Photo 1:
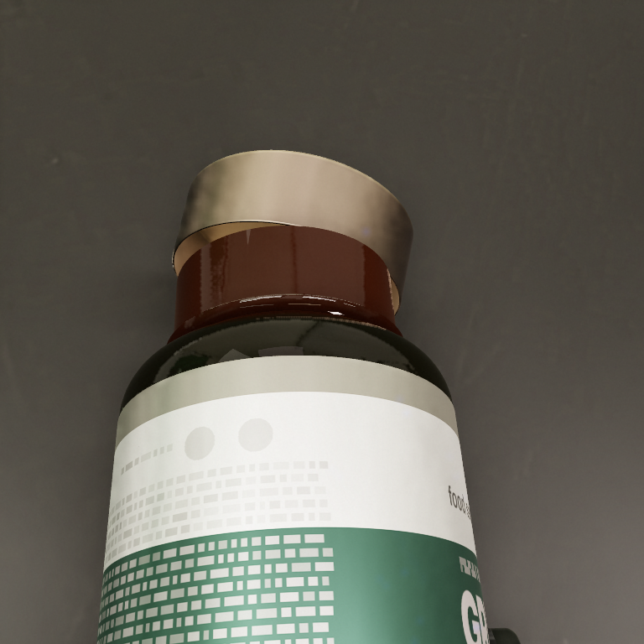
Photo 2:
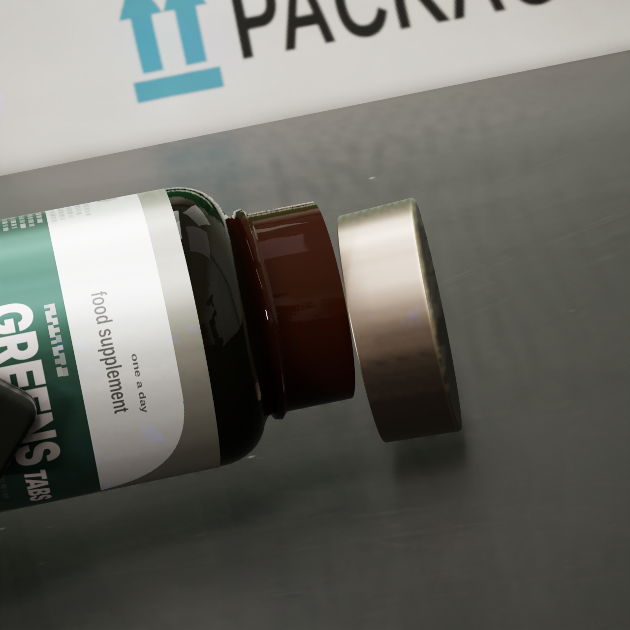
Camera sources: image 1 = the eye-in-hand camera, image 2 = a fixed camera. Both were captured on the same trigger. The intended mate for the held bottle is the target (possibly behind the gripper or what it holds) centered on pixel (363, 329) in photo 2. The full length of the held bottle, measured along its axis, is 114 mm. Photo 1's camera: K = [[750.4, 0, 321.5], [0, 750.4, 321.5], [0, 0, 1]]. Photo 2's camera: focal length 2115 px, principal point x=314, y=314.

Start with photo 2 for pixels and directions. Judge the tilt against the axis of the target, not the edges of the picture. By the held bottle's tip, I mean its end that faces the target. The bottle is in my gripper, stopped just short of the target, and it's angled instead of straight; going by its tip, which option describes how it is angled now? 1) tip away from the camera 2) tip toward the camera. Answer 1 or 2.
1
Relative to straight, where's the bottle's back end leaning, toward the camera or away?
It's leaning toward the camera.
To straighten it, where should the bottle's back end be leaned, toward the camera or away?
It should be leaned away from the camera.
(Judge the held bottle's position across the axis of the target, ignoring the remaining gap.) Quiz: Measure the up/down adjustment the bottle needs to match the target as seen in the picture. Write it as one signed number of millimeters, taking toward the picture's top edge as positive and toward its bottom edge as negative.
-8 mm
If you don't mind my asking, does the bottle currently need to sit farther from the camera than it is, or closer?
farther
